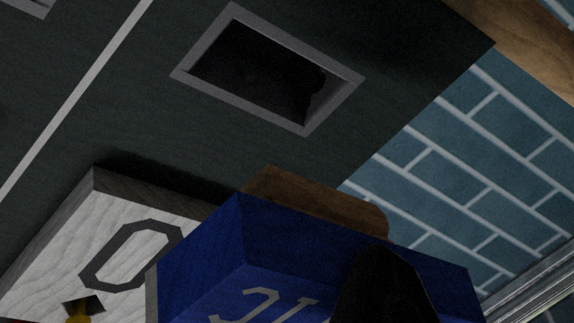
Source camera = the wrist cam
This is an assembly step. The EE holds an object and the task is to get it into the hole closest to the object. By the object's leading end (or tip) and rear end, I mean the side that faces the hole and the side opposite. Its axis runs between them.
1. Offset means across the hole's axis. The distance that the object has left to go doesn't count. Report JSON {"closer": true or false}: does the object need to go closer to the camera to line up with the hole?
{"closer": true}

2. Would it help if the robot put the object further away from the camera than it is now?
No

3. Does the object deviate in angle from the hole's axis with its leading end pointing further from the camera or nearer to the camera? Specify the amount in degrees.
3° nearer

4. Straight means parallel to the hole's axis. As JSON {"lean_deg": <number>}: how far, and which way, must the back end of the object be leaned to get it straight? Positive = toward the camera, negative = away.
{"lean_deg": 3}
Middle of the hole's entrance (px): (272, 77)
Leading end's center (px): (306, 200)
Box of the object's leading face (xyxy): [227, 161, 378, 233]
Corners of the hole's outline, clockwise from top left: (233, 18), (348, 81), (304, 125), (188, 72)
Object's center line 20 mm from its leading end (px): (320, 269)
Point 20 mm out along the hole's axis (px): (288, 126)
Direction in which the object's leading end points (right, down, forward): [-0.19, -0.75, 0.63]

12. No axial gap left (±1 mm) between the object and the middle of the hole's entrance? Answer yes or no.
No
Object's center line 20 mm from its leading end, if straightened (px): (326, 265)
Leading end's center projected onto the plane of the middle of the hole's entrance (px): (277, 108)
